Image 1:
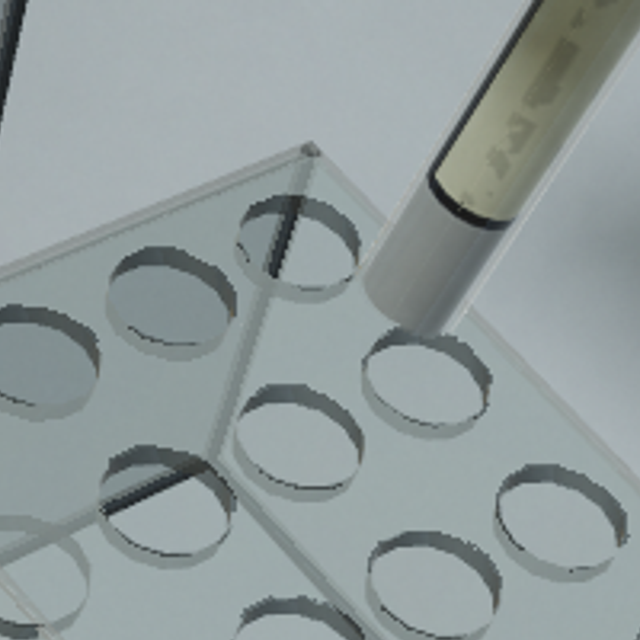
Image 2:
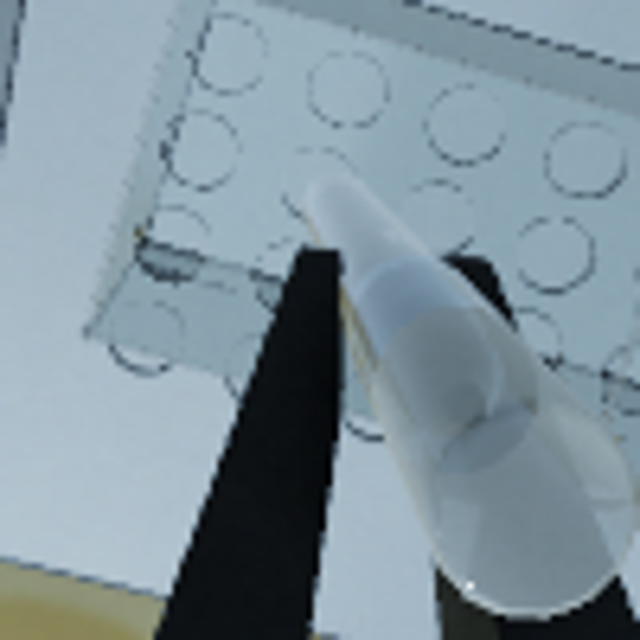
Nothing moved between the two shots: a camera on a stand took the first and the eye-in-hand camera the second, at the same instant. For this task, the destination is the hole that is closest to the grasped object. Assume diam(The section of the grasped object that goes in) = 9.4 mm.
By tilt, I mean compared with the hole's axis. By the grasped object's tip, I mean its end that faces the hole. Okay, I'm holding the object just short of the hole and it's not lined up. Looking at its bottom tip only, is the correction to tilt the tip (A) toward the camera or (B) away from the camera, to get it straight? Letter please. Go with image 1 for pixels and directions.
B
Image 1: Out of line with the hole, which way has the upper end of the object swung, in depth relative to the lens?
Away from the lens
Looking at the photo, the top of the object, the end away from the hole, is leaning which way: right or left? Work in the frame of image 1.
right
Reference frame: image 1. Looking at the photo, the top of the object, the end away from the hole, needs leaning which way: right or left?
left
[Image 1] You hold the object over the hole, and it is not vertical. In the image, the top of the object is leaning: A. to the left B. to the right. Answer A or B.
B
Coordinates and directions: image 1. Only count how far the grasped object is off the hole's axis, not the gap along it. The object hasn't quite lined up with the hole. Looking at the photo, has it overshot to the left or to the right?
It has overshot to the right.
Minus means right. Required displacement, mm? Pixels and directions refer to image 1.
4.7 mm
